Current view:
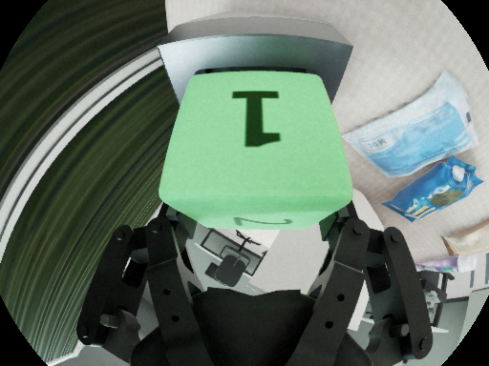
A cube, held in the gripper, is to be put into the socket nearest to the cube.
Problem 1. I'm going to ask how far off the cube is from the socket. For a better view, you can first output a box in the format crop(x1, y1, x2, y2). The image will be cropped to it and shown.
crop(130, 0, 380, 250)
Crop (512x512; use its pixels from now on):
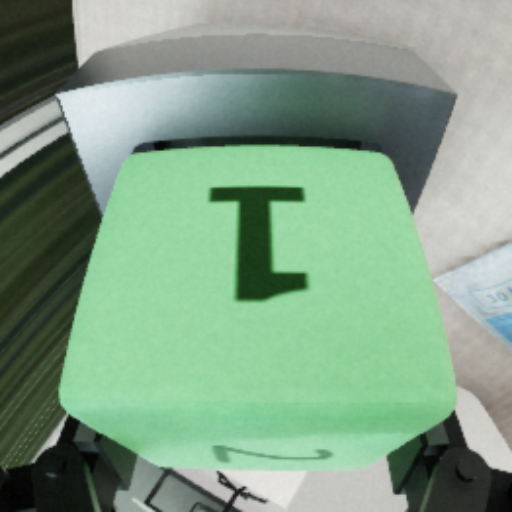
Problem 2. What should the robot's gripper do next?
Swing the cube's tail end 2 degrees toward the camera, pivoting on its leading end. Move the cube 3.1 mm away from the camera. Then slide it straight in.
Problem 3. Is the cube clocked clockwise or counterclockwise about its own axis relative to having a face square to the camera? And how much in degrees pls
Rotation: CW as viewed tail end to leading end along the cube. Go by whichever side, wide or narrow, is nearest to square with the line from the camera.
1 degree clockwise
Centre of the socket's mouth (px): x=261, y=227
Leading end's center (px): x=261, y=231
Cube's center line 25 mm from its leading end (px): x=262, y=294
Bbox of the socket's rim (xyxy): [128, 144, 395, 292]
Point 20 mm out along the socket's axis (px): x=263, y=272
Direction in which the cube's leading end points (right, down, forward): [0.03, -0.93, 0.37]
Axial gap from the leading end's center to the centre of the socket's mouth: 5.1 mm
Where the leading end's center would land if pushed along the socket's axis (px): x=260, y=221
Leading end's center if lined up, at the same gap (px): x=262, y=238
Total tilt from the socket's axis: 3 degrees
